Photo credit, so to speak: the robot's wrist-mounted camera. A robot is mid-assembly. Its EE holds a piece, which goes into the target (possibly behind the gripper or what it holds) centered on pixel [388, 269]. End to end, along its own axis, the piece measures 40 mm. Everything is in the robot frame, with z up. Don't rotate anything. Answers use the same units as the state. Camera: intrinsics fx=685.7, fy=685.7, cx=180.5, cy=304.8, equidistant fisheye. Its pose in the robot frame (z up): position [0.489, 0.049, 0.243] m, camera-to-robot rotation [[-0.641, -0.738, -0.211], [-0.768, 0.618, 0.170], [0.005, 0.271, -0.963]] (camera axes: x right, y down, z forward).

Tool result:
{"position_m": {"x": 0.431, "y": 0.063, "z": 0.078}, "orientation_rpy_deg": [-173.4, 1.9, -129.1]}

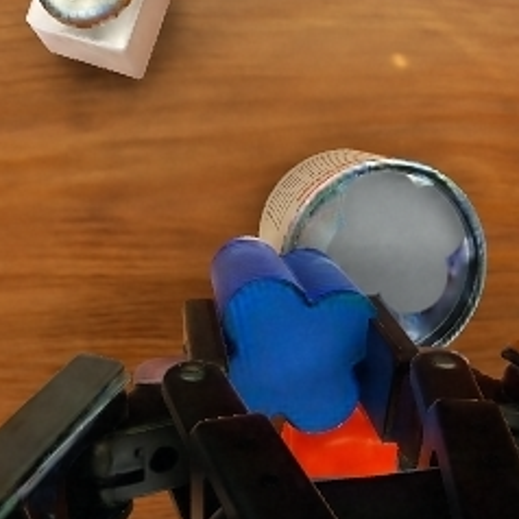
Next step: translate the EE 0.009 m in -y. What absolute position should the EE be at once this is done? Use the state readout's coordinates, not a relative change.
{"x": 0.431, "y": 0.054, "z": 0.078}
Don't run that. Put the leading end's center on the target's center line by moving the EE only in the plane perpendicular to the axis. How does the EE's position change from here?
{"x": -0.015, "y": -0.034, "z": 0.000}
